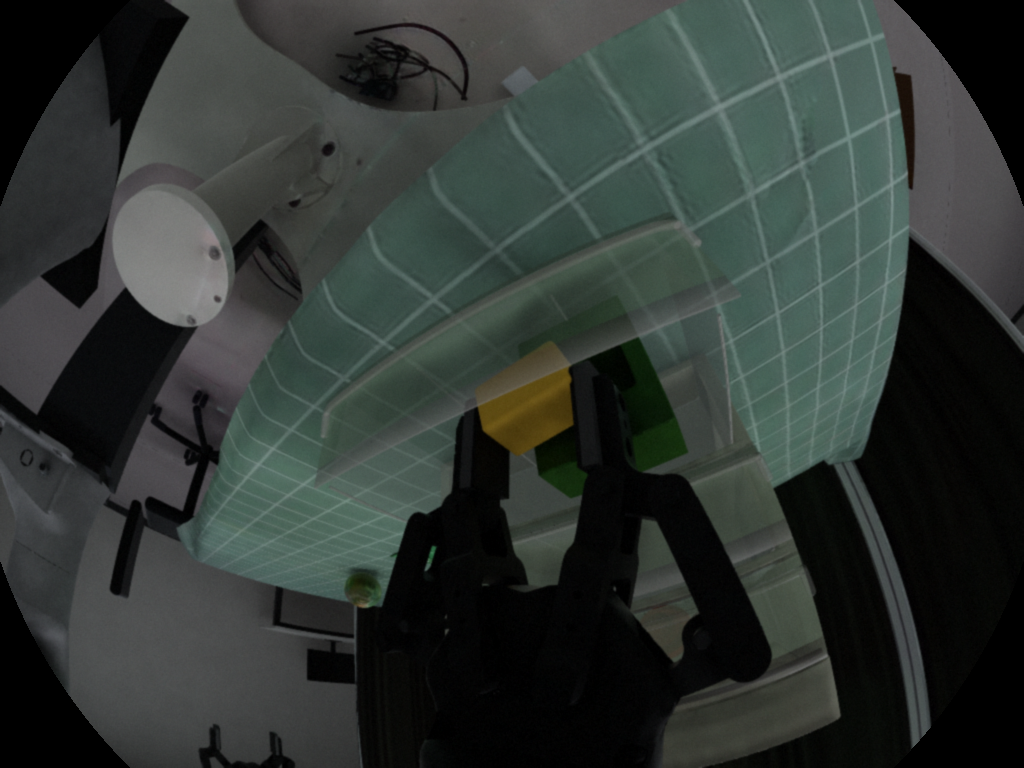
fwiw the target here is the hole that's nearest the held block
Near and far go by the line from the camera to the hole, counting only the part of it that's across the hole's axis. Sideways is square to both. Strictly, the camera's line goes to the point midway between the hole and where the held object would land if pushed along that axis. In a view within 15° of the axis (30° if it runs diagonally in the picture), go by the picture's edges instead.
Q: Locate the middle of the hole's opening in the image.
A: (587, 381)

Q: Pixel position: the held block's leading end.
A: (548, 415)

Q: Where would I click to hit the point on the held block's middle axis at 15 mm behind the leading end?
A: (529, 396)

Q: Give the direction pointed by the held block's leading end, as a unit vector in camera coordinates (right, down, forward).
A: [0.54, 0.53, 0.66]

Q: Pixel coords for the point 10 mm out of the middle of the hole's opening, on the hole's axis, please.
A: (578, 368)

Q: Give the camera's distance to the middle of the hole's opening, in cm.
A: 15.4 cm

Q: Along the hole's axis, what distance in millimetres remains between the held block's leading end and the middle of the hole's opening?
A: 4.4 mm

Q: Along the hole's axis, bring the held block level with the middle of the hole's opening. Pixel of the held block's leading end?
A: (553, 420)

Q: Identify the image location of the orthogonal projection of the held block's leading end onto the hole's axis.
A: (583, 376)

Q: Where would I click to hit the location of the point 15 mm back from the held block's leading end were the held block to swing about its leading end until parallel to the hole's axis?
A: (530, 396)

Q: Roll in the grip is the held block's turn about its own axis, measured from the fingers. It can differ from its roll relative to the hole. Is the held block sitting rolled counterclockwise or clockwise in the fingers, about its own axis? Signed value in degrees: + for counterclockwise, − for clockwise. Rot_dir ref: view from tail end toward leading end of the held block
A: 19

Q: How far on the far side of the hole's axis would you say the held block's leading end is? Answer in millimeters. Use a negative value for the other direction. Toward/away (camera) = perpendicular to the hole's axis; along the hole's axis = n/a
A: -4.0

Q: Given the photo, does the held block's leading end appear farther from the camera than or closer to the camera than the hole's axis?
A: Closer

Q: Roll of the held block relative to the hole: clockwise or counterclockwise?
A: Counterclockwise

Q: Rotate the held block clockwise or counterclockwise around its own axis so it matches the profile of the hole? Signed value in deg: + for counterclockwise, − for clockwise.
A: -8

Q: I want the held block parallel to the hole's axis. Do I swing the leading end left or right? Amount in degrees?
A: 1° left

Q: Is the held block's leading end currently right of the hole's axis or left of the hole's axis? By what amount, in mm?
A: 20.8 mm left

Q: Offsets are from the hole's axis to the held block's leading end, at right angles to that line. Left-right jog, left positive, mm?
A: -20.8 mm
